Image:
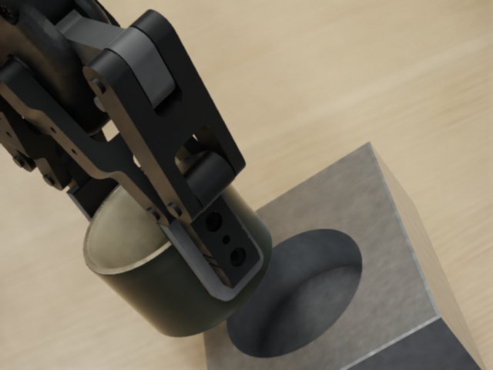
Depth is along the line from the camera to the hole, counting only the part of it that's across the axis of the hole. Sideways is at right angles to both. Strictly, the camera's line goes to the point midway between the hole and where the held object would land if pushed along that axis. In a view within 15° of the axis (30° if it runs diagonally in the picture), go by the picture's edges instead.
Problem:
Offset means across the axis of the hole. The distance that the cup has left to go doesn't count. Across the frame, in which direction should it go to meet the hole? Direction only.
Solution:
right
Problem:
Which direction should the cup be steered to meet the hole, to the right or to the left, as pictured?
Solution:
It should be steered to the right.
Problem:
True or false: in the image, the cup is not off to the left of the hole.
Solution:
False
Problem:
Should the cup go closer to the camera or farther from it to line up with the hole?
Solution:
Closer
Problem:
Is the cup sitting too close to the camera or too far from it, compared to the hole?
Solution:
Too far
